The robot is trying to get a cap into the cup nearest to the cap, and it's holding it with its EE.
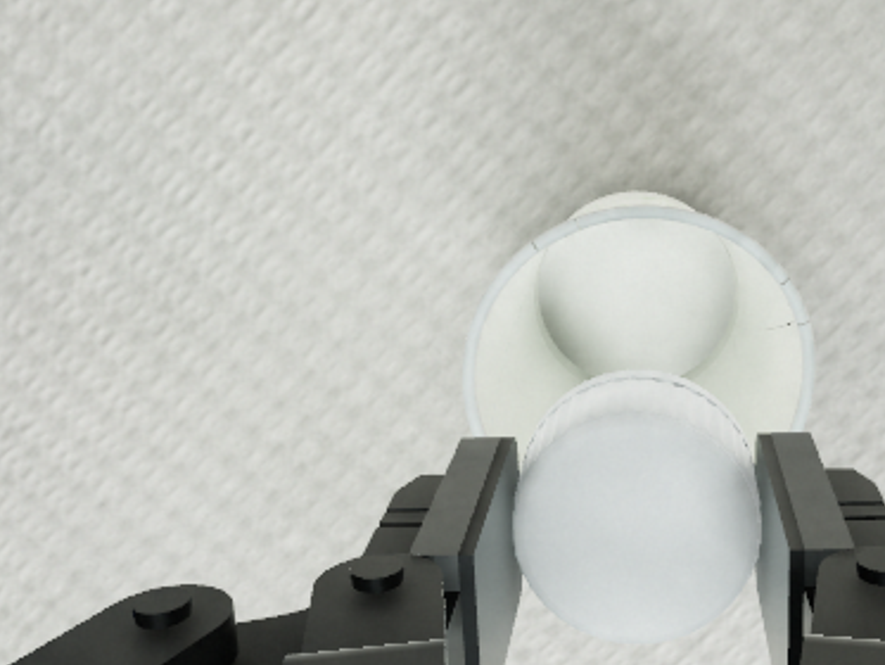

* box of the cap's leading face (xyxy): [522, 369, 754, 587]
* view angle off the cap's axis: 21°
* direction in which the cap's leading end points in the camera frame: [0.02, -0.23, 0.97]
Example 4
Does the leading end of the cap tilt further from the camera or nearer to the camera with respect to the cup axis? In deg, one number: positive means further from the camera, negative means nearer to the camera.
+2
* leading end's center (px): [638, 481]
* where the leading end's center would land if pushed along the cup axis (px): [635, 321]
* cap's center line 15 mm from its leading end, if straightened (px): [639, 528]
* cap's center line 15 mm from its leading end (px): [636, 524]
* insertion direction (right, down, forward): [-0.01, -0.27, 0.96]
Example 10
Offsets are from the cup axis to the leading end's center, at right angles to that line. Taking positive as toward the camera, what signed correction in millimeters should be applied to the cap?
-14 mm
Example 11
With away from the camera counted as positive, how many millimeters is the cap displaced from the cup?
-14 mm
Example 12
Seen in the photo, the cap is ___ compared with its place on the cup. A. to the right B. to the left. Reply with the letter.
B
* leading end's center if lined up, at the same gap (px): [650, 570]
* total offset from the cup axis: 14 mm
